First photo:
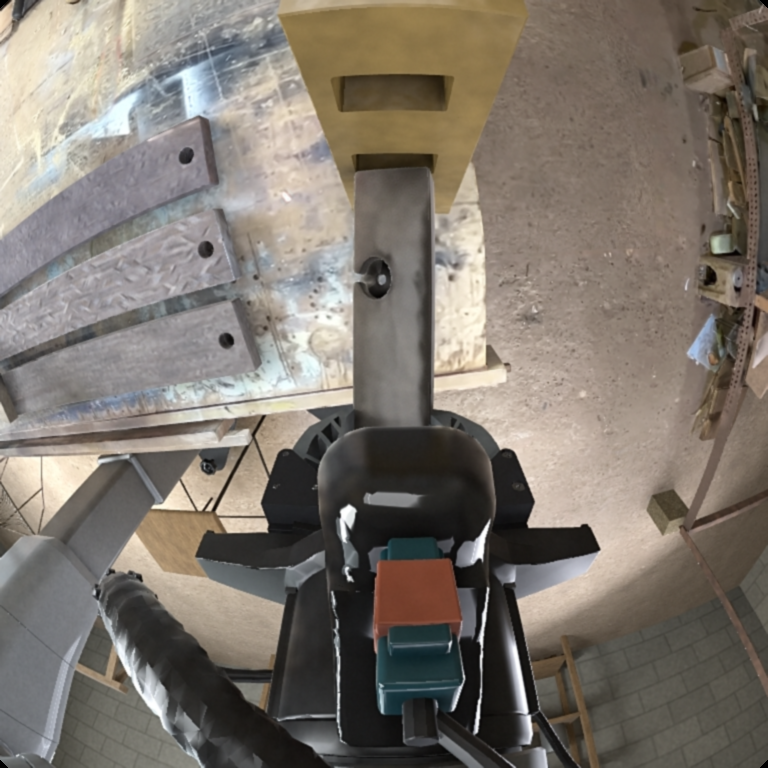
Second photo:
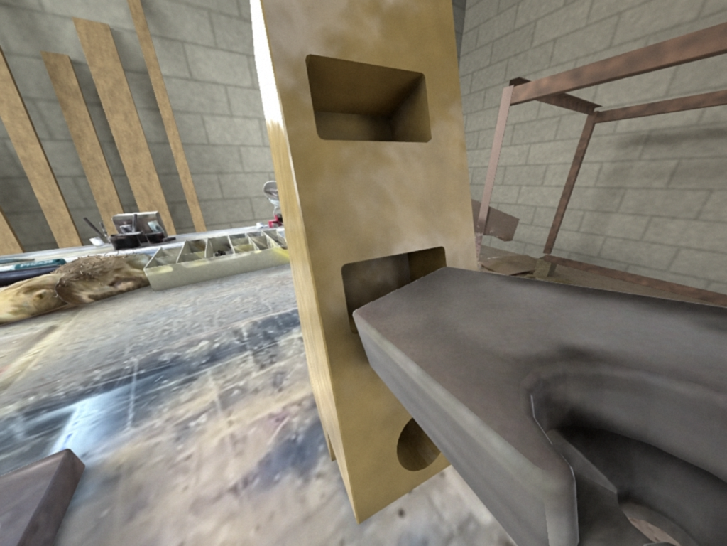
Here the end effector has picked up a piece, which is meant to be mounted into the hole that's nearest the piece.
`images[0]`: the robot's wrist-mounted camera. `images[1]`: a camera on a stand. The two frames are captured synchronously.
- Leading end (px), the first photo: [394, 173]
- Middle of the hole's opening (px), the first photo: [394, 163]
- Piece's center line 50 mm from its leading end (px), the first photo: [394, 258]
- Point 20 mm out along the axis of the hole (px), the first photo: [394, 196]
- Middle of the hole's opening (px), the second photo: [401, 287]
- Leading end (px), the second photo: [406, 313]
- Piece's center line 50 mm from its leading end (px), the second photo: [577, 398]
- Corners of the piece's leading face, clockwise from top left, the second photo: [349, 311], [440, 266], [452, 315], [369, 364]
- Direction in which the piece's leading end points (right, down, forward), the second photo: [-0.39, -0.12, 0.91]
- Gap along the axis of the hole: 0.0013 m
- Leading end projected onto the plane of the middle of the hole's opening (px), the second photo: [404, 312]
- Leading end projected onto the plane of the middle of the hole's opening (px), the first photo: [394, 171]
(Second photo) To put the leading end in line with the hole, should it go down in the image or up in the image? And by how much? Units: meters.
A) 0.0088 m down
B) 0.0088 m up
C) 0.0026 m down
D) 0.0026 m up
B
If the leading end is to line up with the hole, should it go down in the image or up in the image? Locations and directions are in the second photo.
Up
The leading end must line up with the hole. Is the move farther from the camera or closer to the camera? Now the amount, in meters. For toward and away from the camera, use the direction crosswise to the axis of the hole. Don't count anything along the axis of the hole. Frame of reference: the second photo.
Closer, 0.0042 m
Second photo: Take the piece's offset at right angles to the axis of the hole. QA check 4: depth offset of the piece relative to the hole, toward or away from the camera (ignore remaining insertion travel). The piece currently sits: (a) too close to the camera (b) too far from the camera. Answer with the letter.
b
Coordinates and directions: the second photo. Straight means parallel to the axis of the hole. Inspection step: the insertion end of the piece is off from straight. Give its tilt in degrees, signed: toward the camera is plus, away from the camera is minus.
2°
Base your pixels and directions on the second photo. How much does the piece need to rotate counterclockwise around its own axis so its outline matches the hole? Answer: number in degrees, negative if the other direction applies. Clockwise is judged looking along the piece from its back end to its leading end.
-12
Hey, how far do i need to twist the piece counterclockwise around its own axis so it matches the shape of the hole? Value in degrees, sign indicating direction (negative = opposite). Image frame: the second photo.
-12
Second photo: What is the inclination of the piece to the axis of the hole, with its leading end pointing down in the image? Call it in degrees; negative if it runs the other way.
-3
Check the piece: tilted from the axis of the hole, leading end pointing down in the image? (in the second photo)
No
